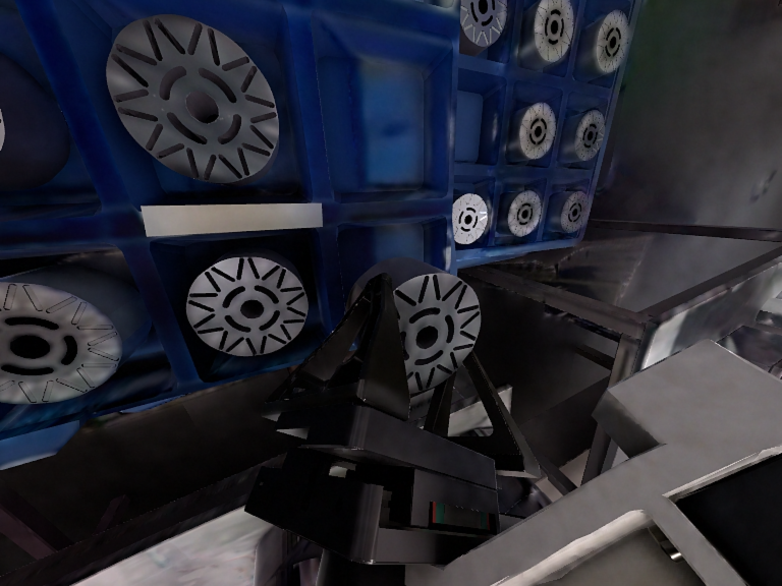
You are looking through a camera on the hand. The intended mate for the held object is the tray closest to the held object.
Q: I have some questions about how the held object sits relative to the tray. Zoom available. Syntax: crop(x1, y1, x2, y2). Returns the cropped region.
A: crop(230, 150, 520, 440)
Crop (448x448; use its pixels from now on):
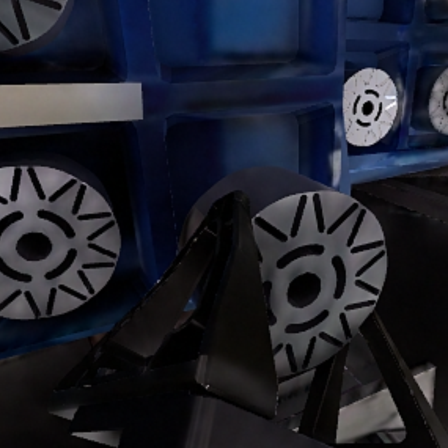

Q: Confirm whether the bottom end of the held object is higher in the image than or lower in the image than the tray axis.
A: lower

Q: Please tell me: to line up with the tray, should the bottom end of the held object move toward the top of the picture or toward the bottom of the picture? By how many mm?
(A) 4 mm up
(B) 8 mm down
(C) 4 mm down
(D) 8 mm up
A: A
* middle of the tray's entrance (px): (259, 203)
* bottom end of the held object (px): (258, 247)
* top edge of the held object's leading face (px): (259, 165)
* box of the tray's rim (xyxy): [160, 100, 335, 305]
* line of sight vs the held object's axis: 34 degrees
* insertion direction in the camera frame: [-0.39, -0.31, 0.87]
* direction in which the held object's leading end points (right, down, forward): [-0.39, -0.33, 0.86]
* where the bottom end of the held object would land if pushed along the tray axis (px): (222, 215)
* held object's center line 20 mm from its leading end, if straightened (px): (278, 265)
